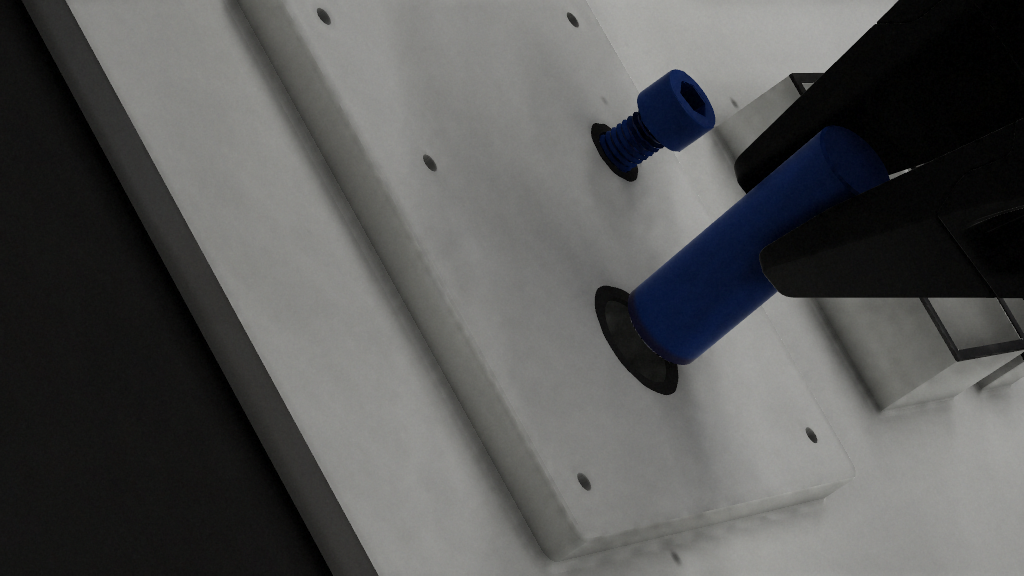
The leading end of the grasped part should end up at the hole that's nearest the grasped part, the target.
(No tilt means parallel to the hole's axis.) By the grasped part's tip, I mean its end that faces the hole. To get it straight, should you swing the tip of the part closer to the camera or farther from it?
closer

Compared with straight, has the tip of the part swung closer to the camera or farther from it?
farther

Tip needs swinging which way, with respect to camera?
Toward the camera.

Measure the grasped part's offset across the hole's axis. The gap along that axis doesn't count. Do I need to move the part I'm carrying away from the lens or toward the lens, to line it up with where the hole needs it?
I need to move it toward the lens.

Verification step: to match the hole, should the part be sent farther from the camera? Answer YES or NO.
NO

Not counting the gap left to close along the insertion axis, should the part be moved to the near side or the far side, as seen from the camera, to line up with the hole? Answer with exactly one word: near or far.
near

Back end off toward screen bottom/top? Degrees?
Toward screen top, 5°
